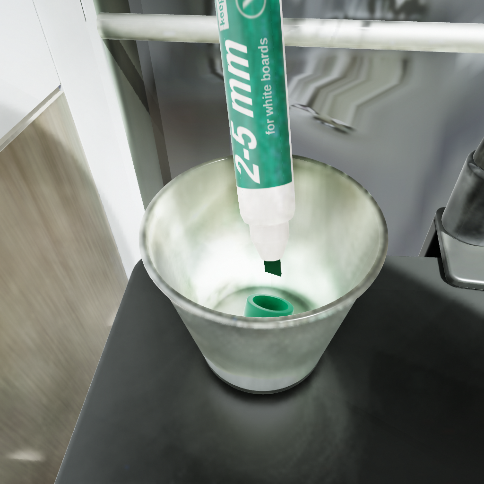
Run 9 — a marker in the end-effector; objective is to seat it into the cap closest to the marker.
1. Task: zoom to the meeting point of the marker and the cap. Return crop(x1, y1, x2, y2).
crop(180, 170, 350, 340)
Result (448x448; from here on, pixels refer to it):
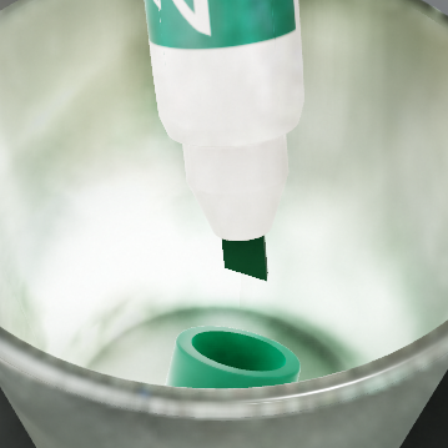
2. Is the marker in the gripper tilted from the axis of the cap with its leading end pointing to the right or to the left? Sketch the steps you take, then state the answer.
Leading end at [252, 277]
30 mm back along its center line: [230, 36]
If it were straight, that would be at [306, 34]
The difference has a component of 72.2 px to the left
At about 8.83 px/mm, that's 72.2 / 8.83 = 8.2 mm
Its rear end leans asin(8.2 / 30) = 16° that way, so its leading end points to the right
So: Right
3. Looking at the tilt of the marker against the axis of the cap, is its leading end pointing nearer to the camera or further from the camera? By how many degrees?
Further, 11°
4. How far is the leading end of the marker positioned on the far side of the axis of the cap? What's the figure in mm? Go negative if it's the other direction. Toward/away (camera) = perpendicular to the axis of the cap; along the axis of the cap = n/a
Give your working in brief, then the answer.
Leading end at [252, 277], cap at [238, 350]
Gap along the axis ≈ 11.4 mm
Pushed straight in, it lands at [233, 363]
Its miss has a component of 13.8 px nearer to the camera
Scale that way ≈ 2.88 px/mm
Offset = 13.8 / 2.88 = 4.8 mm
So: -4.8
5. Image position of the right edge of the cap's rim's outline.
[286, 361]
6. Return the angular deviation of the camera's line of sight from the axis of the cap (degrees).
69°
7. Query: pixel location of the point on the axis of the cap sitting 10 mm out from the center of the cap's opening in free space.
[254, 277]
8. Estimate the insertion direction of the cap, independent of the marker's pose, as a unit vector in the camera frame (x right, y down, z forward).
[-0.19, 0.96, 0.23]
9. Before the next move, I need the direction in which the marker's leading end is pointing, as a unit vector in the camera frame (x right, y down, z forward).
[0.11, 0.93, 0.36]
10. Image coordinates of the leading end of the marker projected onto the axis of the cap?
[257, 267]
